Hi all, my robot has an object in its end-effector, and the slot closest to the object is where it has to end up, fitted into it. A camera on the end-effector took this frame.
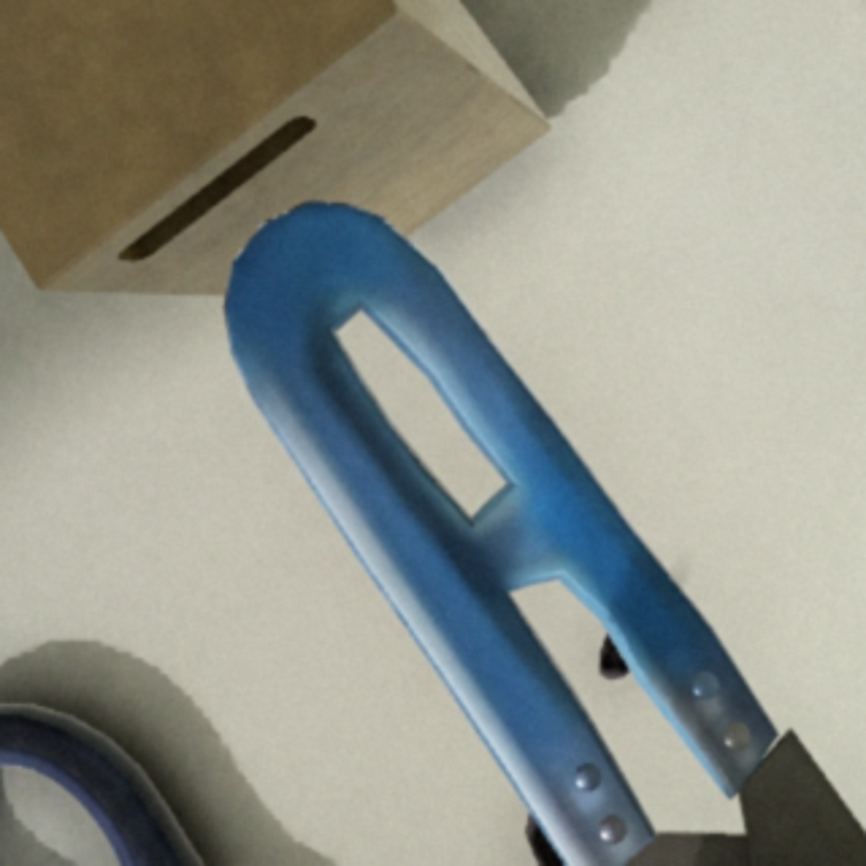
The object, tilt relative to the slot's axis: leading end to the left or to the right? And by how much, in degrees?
left, 1 deg
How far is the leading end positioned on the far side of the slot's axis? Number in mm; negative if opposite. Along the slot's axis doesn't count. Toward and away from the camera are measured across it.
-6.0
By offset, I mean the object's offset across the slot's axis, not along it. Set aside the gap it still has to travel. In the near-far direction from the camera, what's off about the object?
It's too near the camera.
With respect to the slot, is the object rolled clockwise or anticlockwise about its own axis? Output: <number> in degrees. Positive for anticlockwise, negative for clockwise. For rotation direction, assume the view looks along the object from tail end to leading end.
-17
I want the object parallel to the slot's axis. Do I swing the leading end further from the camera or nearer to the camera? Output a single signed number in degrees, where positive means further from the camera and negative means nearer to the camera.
3
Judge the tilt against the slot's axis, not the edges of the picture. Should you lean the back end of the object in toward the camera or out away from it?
toward
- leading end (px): (267, 221)
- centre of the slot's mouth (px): (217, 190)
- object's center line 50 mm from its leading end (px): (563, 639)
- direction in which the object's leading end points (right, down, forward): [-0.58, -0.80, 0.14]
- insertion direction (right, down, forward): [-0.56, -0.80, 0.20]
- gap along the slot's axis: 7.4 mm
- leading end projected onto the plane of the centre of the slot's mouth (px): (228, 163)
